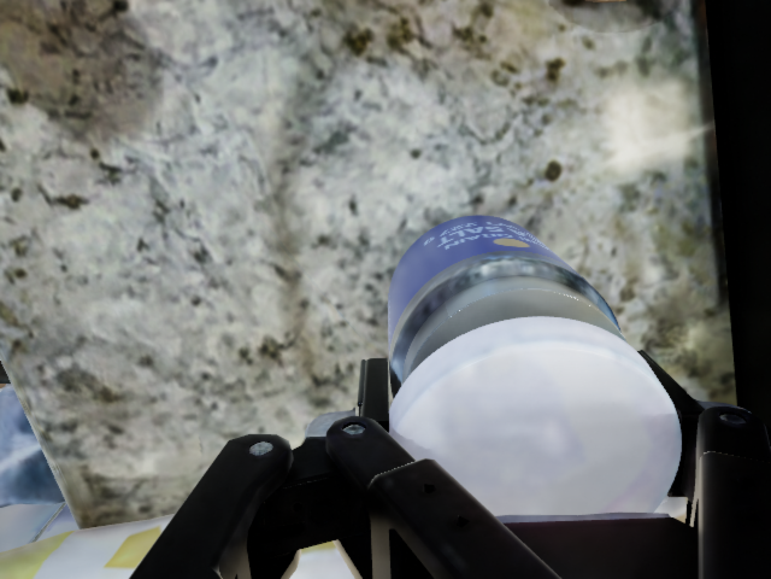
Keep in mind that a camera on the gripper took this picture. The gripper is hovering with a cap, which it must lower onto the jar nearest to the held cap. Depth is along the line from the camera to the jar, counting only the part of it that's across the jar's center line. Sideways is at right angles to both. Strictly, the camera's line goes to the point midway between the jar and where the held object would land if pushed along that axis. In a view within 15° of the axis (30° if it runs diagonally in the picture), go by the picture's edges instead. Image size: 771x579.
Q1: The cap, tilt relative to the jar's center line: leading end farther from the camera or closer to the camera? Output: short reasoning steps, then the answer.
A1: If it were straight, the cap would be seen about 33° from end-on
It's seen about 41° from end-on
Its tail end leans 41 - 33 = 8° farther from the camera, so its leading end points closer to the camera
So: closer
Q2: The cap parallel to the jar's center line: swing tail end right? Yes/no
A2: yes
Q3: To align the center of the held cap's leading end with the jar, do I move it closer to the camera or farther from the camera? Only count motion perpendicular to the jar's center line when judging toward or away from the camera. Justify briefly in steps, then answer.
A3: Leading end at (521, 438), jar at (520, 400)
Gap along the axis ≈ 8.2 mm
Pushed straight on, it lands at (514, 421)
Its miss has a component of 16.6 px farther from the camera
Scale that way ≈ 3.57 px/mm
Offset = 16.6 / 3.57 = 4.6 mm
So: closer
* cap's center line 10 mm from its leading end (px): (531, 468)
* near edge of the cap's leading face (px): (466, 328)
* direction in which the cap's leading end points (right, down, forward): [-0.01, -0.43, 0.91]
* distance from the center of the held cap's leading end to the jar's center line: 5.9 mm
